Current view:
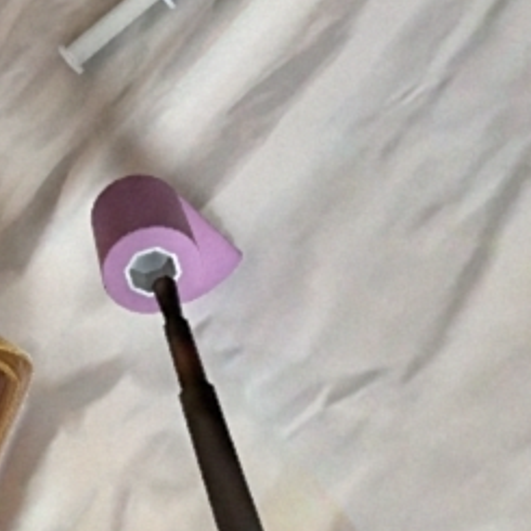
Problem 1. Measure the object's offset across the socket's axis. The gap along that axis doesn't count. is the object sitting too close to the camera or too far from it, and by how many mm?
too far from the camera, 2.3 mm
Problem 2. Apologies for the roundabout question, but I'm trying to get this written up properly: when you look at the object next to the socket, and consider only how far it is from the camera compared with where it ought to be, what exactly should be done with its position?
Move it closer to the camera
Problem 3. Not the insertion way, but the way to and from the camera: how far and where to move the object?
2.3 mm closer to the camera
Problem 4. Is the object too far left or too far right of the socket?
right
